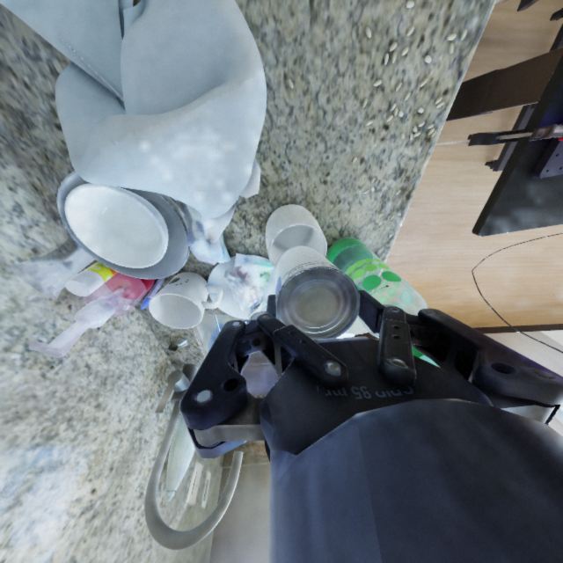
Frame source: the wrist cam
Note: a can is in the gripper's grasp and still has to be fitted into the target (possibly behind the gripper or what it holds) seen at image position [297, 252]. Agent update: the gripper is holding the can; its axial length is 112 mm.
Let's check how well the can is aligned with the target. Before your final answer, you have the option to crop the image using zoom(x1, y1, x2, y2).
zoom(200, 180, 400, 380)
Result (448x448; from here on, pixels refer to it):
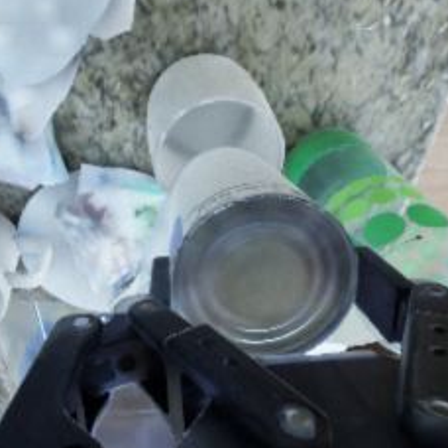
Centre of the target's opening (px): (219, 161)
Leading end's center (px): (226, 203)
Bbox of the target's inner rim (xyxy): [158, 100, 280, 213]
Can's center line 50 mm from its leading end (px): (238, 230)
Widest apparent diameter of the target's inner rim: 125 px
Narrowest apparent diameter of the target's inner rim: 110 px
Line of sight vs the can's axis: 19°
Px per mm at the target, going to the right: 1.5
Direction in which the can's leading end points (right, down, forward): [-0.03, -0.35, 0.94]
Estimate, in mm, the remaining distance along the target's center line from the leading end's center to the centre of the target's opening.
Can't tell exactly from this far: roughly 6 to 33 mm. A closer look would help.
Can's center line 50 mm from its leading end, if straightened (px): (240, 251)
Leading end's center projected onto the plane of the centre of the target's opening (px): (221, 188)
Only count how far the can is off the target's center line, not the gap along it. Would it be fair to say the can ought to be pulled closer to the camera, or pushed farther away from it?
pulled
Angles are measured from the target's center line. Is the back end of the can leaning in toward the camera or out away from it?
toward
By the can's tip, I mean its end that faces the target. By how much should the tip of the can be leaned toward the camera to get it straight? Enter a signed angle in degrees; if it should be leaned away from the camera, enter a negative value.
15°
